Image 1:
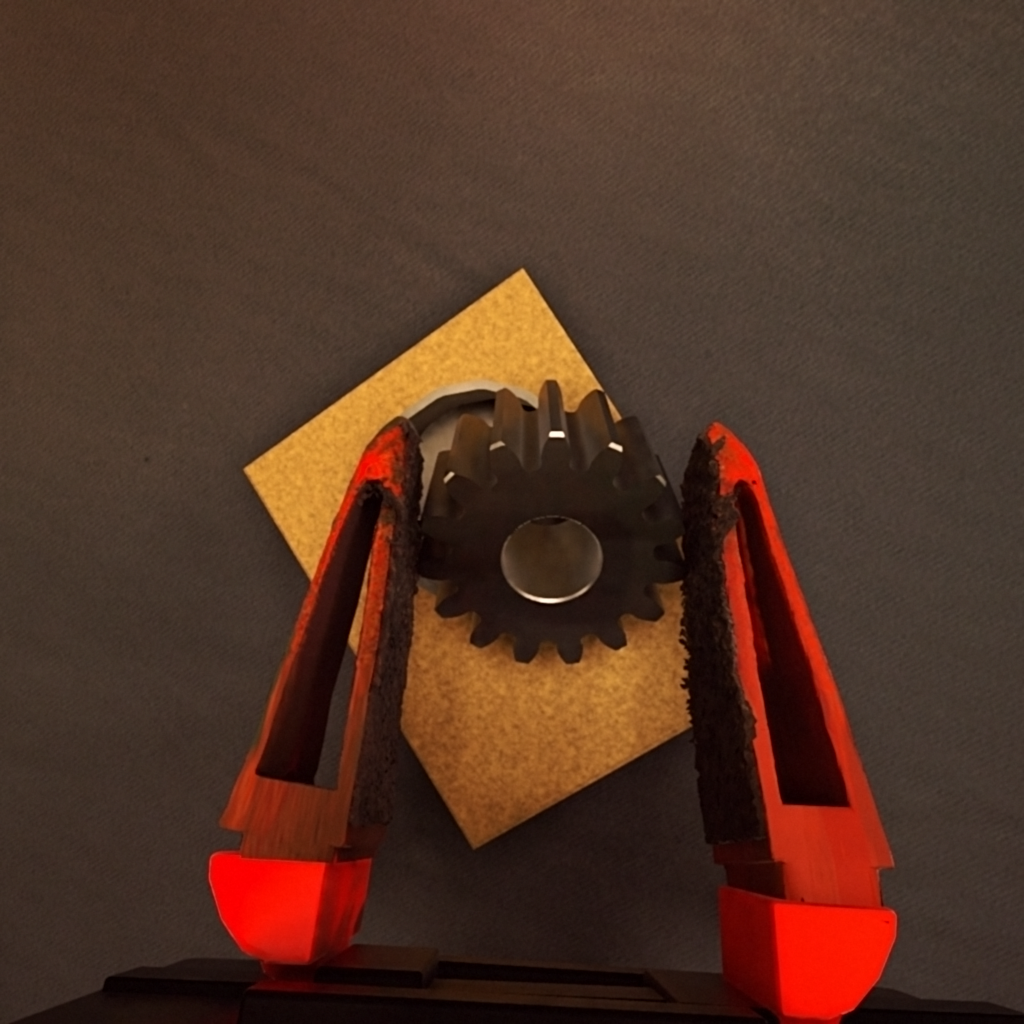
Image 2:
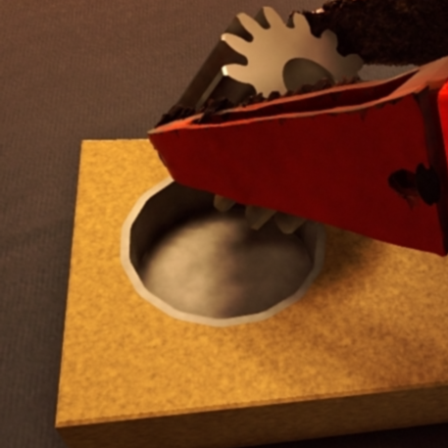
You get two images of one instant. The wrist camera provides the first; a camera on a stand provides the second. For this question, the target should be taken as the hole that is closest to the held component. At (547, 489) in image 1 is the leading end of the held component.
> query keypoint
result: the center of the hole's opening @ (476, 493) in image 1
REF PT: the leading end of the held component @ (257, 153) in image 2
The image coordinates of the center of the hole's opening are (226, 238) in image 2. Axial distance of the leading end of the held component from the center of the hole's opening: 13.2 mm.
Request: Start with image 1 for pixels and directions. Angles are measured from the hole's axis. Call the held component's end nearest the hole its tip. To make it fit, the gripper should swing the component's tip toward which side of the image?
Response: Right
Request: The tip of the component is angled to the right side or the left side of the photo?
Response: It is angled to the left side.
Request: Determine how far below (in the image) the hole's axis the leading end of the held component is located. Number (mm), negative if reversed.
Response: -1
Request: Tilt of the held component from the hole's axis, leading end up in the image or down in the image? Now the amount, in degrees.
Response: Up, 27°
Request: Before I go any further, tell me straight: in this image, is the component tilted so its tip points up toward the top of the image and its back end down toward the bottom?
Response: Yes
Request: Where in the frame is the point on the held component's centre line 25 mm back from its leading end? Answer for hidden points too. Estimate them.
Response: (551, 560)
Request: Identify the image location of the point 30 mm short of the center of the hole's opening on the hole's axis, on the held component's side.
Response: (436, 493)
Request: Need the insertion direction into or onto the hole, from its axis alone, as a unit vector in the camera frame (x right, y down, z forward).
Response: [0.18, -0.02, 0.98]
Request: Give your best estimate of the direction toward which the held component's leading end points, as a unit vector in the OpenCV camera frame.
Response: [0.02, -0.47, 0.88]
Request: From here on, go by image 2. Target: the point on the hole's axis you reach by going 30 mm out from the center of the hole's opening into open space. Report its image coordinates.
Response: (221, 148)
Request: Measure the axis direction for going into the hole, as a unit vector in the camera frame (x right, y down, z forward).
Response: [-0.15, 0.58, 0.80]
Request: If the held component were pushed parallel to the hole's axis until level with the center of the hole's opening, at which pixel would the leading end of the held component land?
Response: (257, 190)
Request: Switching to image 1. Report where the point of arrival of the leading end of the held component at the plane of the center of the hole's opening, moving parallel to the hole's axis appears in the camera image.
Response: (555, 489)
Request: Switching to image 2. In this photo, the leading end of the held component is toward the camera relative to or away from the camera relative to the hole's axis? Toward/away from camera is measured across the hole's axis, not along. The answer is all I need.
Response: Away
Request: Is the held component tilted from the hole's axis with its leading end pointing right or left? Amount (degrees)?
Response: Left, 27°
